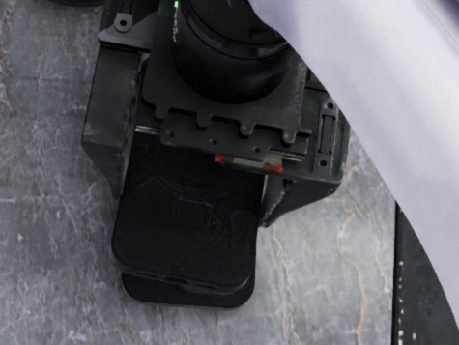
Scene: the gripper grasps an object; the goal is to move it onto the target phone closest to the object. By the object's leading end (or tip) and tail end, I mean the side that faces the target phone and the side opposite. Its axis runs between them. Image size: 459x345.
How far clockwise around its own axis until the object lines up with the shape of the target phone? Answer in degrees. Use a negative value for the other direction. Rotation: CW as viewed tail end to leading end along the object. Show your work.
Across its leading end, its midline runs from [130, 148] to [262, 175]
Matched to the target phone, that would run from [129, 155] to [263, 168]
So it's rolled about 7° clockwise
So: -7

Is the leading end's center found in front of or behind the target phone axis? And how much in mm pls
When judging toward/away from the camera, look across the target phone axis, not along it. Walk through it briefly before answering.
Leading end at [196, 161], target phone at [194, 175]
Gap along the axis ≈ 29.0 mm
Pushed straight on, it lands at [194, 176]
Its miss has a component of 1.2 px toward the viewer
Scale that way ≈ 1.64 px/mm
Offset = 1.2 / 1.64 = 0.7 mm
So: In front, 0.7 mm

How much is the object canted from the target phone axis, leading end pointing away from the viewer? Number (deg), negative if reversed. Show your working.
If it were straight, the object would be seen about 18° from end-on
It's seen about 31° from end-on
Its tail end leans 31 - 18 = 13° away from the viewer, so its leading end points toward the viewer
So: -13

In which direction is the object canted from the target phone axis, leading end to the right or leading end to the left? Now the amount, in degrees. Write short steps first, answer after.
Leading end at [196, 161]
10 mm back along its center line: [199, 152]
If it were straight, that would be at [197, 156]
The difference has a component of 1.1 px to the right
At about 1.83 px/mm, that's 1.1 / 1.83 = 0.6 mm
Its tail end leans asin(0.6 / 10) = 3° that way, so its leading end points to the left
So: Left, 3 deg

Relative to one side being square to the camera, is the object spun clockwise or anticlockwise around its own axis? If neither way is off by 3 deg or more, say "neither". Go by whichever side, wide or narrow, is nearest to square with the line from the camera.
Anticlockwise
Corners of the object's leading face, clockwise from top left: [152, 40], [278, 65], [245, 298], [104, 270]
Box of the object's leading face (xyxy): [104, 40, 278, 298]
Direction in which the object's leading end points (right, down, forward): [-0.08, 0.47, 0.88]
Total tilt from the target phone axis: 13 deg
